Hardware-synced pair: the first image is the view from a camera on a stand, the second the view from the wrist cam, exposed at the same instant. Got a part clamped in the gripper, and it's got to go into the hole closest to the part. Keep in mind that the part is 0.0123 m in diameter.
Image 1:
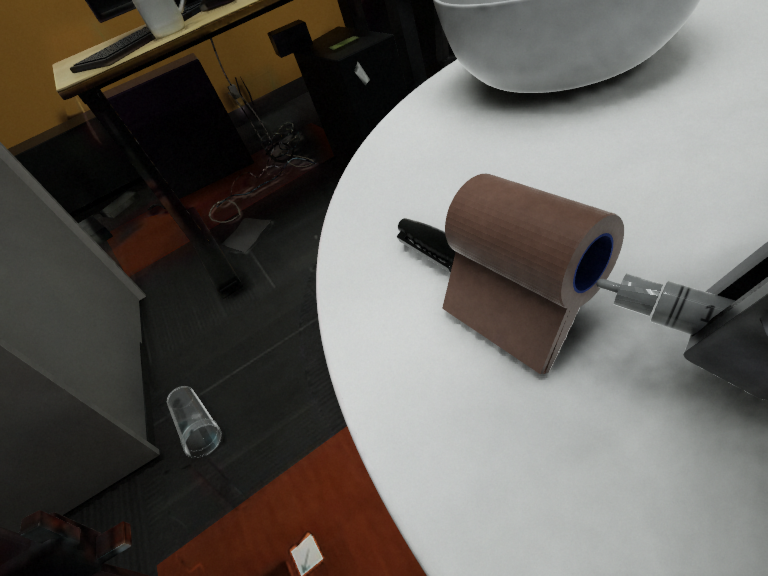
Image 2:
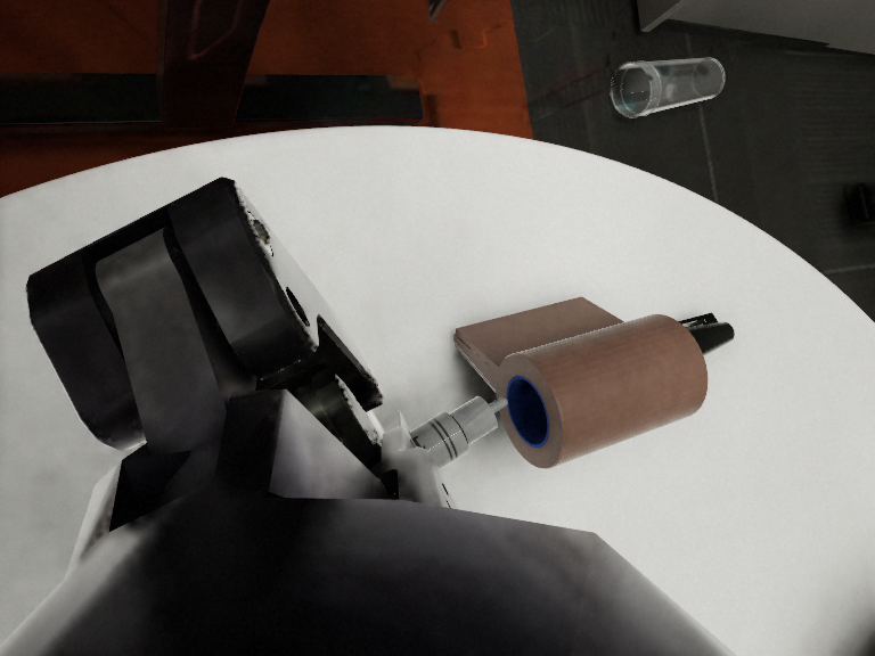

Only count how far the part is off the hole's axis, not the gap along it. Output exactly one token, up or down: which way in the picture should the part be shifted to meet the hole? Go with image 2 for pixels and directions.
down

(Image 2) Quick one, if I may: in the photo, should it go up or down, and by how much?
Down, 4.6 mm

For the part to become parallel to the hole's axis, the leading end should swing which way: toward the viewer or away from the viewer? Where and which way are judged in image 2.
away

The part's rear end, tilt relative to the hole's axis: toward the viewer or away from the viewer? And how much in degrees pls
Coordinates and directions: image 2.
8° away

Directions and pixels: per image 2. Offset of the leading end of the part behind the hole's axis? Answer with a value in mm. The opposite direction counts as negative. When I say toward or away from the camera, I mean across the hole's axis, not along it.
1.0
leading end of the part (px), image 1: [596, 281]
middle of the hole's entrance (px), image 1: [593, 263]
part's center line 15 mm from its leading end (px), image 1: [652, 299]
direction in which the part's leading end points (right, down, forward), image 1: [-0.79, -0.34, 0.52]
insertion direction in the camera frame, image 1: [-0.59, -0.42, 0.69]
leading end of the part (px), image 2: [507, 399]
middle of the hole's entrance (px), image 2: [526, 411]
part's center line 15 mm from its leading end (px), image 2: [460, 428]
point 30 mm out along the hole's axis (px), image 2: [426, 444]
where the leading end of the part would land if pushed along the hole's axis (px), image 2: [519, 395]
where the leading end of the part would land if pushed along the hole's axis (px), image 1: [584, 276]
